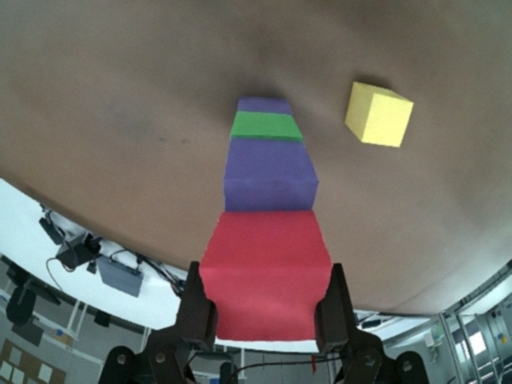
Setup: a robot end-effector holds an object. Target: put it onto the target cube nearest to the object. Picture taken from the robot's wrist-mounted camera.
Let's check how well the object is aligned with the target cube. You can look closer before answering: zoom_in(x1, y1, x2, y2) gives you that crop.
zoom_in(180, 110, 430, 360)
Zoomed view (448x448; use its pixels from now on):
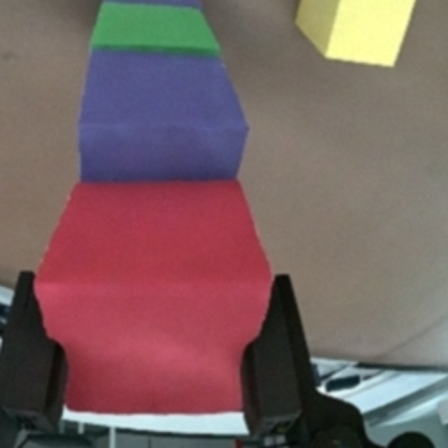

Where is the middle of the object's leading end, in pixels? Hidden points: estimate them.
(157, 245)

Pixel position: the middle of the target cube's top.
(157, 189)

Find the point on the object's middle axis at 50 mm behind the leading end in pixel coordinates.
(154, 342)

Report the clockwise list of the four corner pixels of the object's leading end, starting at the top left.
(74, 179), (239, 178), (226, 298), (89, 298)

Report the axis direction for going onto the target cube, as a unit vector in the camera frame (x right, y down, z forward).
[-0.01, -0.63, 0.78]

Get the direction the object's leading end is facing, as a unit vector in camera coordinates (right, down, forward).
[0.06, -0.38, 0.92]

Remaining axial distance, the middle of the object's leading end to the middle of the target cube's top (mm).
10.2 mm

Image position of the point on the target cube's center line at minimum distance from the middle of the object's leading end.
(159, 209)

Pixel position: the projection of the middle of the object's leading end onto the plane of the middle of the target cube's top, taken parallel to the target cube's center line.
(156, 226)

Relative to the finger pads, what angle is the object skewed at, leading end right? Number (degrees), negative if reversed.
0.0

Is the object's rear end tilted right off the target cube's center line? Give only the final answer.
No

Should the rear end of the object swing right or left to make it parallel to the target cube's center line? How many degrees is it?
Right, 2.6°

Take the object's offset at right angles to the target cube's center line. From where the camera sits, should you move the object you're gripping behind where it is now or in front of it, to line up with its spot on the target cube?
In front

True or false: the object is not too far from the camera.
False

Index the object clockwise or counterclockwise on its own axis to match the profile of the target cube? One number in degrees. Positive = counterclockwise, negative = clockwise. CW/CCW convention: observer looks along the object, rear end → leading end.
-5.4

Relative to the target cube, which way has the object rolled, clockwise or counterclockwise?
Counterclockwise

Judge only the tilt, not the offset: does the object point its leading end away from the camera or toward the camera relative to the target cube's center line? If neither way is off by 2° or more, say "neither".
Away

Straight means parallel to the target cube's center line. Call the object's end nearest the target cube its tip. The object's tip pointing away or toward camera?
away
